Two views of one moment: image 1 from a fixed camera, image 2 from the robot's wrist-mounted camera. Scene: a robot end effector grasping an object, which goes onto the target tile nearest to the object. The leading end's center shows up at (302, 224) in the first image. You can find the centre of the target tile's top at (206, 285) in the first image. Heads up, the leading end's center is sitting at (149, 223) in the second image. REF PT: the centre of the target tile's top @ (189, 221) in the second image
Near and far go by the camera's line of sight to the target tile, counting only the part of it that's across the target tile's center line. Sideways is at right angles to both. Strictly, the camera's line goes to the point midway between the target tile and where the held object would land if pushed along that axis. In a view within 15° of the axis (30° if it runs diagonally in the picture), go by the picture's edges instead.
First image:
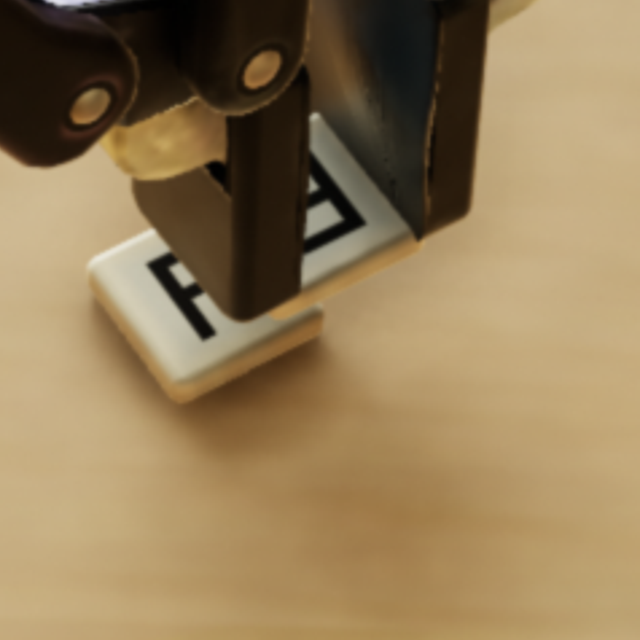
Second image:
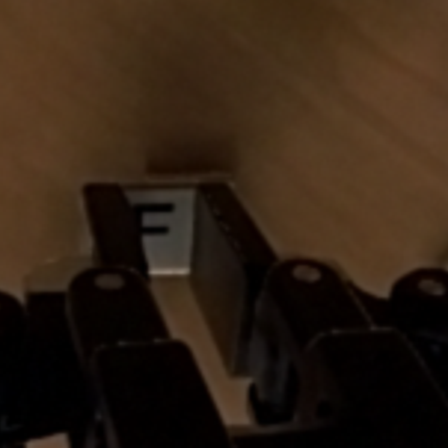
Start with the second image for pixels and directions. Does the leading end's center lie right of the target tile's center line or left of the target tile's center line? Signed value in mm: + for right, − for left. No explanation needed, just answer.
-7.2
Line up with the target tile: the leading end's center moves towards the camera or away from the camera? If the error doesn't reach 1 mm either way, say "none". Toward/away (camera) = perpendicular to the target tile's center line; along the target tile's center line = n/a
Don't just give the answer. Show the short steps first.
The second image: leading end at (149, 223), target tile at (189, 221)
The first image: leading end at (302, 224), target tile at (206, 285)
Let g be the gap along the axis, d the offset away from the second image's camera, and s the offset to the right in the second image
s ≈ -7.2 mm
In the second image it looks -3.9 mm out along the axis: 0.41 g + 0.91 d + 0.04 s = -3.9
In the first image it looks 9.3 mm across the axis (right is positive): -0.92 d - 0.38 s = 9.3
Solving: g = 7.0 mm, d = -7.1 mm
Answer: Away
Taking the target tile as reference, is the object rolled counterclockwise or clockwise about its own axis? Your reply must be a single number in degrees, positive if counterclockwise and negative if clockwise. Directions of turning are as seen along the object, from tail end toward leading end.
-1
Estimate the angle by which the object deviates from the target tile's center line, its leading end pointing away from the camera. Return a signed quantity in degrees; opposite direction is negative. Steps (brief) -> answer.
If it were straight, the object would be seen about 23° from end-on
It's seen about 24° from end-on
Its tail end leans 24 - 23 = 1° away from the camera, so its leading end points towards the camera
Answer: -1
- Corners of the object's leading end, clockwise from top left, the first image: (177, 197), (329, 123), (428, 251), (274, 328)
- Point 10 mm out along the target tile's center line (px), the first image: (211, 231)
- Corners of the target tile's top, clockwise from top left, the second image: (146, 178), (236, 176), (230, 261), (142, 264)
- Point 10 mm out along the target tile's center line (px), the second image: (201, 238)
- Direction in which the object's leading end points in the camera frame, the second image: [-0.04, -0.28, 0.96]
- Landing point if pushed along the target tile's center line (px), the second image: (143, 211)
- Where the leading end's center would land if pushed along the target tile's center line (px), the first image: (297, 262)
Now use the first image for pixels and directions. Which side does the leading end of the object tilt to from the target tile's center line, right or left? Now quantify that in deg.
0 degrees
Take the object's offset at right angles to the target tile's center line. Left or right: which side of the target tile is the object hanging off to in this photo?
right
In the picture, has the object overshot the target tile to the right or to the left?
It has overshot to the right.
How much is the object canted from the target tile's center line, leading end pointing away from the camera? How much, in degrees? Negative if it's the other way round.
0
